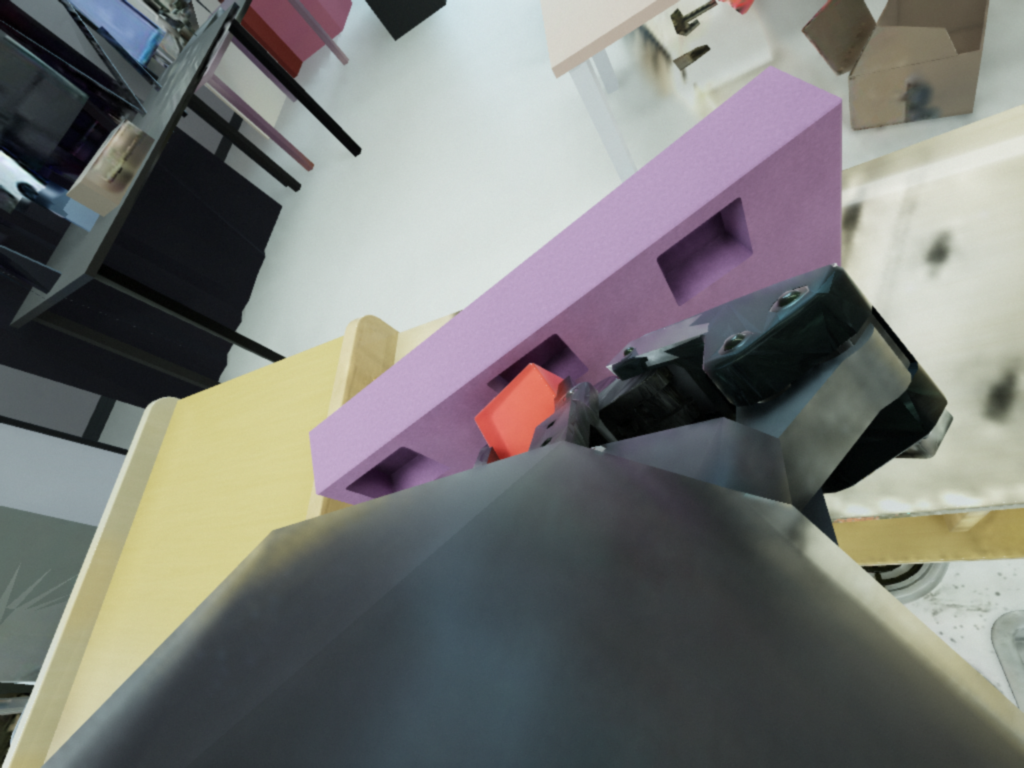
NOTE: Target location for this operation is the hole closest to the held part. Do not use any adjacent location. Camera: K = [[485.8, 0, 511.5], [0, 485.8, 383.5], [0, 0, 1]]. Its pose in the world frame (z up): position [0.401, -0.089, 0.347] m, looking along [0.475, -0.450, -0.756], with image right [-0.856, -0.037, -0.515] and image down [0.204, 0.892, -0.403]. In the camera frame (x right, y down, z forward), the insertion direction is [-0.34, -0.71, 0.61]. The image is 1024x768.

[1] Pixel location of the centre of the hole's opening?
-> [539, 376]
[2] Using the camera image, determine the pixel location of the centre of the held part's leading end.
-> [523, 399]
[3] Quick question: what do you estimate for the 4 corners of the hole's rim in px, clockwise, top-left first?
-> [485, 384], [555, 332], [589, 370], [526, 414]
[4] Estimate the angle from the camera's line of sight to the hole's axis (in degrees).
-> 53
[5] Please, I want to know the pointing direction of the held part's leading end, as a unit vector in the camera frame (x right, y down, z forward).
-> [-0.45, -0.70, 0.55]
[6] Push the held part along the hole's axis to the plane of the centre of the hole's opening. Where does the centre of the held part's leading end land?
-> [515, 382]
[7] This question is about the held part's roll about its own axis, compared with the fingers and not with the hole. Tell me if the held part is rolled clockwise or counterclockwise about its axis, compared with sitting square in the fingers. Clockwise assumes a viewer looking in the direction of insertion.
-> Counterclockwise
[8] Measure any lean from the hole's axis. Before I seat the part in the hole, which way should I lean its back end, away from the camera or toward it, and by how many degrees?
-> Toward the camera, by 4 degrees.
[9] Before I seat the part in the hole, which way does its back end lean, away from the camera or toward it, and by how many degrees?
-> Away from the camera, by 4 degrees.
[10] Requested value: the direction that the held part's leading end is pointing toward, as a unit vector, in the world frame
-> [0.51, -0.86, 0.10]
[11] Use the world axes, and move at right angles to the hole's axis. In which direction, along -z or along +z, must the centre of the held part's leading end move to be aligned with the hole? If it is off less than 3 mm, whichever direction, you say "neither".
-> -z
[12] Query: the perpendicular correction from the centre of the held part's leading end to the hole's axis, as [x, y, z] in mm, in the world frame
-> [-7.2, -3.5, -6.5]
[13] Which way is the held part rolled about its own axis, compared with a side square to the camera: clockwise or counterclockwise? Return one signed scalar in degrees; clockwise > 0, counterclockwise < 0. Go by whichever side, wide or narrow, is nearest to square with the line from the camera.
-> -20
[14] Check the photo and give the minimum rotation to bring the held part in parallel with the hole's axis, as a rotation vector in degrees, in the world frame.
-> [5, 2, -5]
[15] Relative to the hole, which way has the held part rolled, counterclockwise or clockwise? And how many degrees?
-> 8° counterclockwise
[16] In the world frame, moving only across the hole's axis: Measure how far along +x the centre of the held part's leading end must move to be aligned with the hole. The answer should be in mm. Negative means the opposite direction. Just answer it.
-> -7.2
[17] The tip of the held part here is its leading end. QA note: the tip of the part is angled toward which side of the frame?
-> Left
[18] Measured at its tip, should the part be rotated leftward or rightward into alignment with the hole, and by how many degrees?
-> Rightward, 6°
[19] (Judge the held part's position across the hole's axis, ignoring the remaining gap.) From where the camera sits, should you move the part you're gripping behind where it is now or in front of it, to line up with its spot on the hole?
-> Behind
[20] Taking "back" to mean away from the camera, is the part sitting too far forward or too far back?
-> too far forward
